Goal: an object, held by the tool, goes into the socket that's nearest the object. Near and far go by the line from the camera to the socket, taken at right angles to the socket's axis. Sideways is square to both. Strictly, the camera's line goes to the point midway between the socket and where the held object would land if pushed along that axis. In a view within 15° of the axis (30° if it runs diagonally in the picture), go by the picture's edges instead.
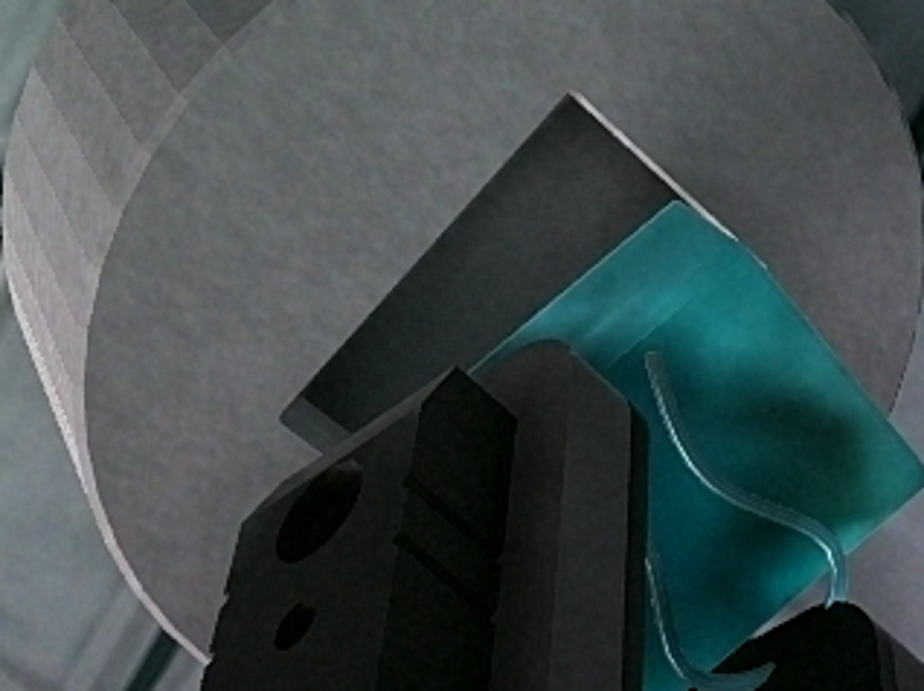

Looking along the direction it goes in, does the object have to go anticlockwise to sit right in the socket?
Yes

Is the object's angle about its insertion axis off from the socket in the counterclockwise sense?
No.

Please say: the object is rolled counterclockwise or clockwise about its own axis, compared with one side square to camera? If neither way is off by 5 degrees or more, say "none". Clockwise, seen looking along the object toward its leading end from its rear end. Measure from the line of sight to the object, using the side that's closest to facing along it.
none

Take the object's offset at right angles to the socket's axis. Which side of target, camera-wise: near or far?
Far.

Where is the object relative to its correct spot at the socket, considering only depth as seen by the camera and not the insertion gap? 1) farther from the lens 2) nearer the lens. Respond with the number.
1

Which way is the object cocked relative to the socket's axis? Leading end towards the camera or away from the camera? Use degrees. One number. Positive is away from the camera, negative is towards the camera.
10

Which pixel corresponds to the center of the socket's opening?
(531, 342)

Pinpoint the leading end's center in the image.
(596, 420)

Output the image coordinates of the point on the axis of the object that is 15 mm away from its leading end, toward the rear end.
(668, 500)

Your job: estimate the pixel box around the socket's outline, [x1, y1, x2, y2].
[275, 87, 770, 579]

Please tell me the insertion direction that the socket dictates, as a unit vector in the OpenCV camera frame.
[-0.34, -0.31, 0.89]

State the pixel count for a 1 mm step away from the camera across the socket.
11.3

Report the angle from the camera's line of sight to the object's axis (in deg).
27

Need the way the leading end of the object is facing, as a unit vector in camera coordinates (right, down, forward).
[-0.23, -0.19, 0.95]

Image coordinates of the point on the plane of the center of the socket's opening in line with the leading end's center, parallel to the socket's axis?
(545, 362)

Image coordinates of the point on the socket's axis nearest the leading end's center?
(582, 399)

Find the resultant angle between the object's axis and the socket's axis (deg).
10
